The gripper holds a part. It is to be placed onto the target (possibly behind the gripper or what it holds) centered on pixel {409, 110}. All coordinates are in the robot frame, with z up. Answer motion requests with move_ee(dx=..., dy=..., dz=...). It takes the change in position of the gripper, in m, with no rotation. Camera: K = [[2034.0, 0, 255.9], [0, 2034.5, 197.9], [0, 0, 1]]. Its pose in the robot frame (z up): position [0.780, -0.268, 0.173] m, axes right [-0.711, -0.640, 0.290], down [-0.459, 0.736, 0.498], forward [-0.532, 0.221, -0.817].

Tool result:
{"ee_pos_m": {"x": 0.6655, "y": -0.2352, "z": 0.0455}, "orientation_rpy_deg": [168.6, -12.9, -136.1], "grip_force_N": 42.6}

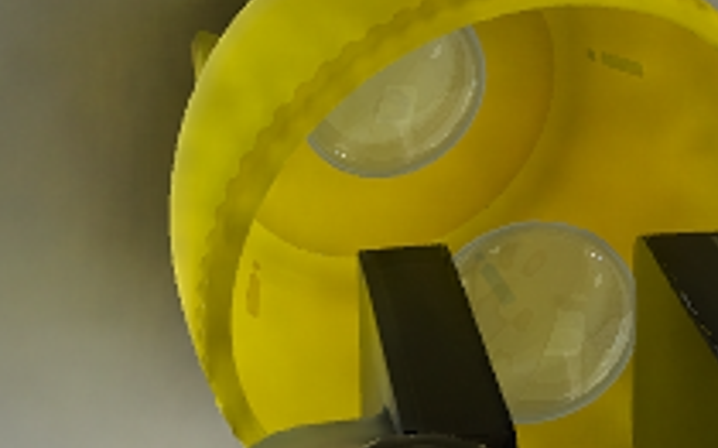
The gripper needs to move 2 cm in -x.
move_ee(dx=-0.0200, dy=0.0000, dz=0.0000)
